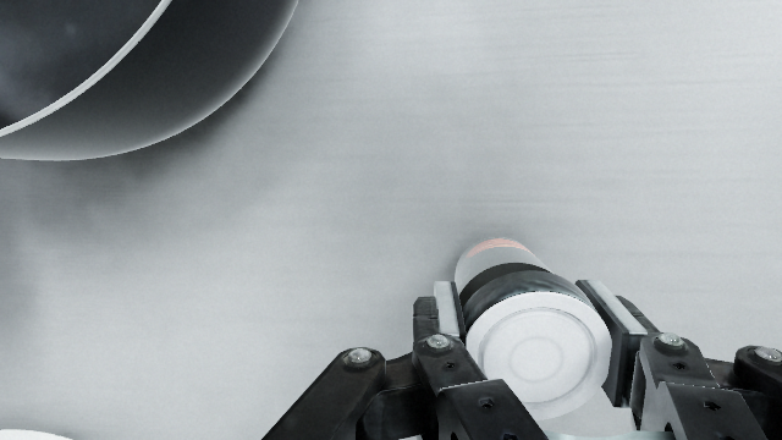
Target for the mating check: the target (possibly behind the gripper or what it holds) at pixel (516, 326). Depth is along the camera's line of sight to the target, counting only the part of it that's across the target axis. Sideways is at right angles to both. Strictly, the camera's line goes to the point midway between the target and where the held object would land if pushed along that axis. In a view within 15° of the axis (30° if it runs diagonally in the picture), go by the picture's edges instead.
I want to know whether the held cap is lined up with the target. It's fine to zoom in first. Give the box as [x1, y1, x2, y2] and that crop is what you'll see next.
[390, 170, 660, 440]
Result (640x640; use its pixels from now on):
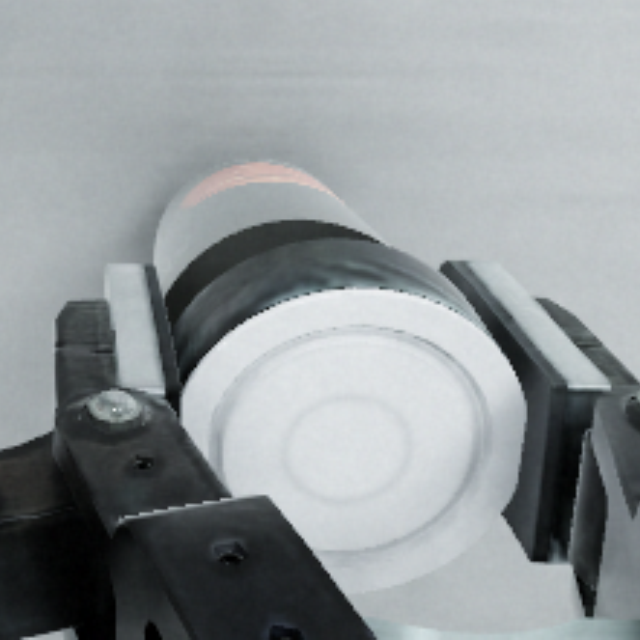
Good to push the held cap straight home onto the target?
No. Swing the held cap's tail end 18 degrees toward the camera, pivoting on its leading end. Shift the held cap 0.17 cm left and 0.06 cm away from the camera. Then slide it straight on.
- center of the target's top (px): (299, 370)
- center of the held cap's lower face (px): (321, 387)
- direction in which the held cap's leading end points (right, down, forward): [0.02, -0.34, 0.94]
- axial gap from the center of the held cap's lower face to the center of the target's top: 1.21 cm
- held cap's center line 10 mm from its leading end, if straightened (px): (332, 412)
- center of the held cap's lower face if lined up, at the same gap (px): (309, 396)
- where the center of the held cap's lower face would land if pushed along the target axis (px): (309, 361)
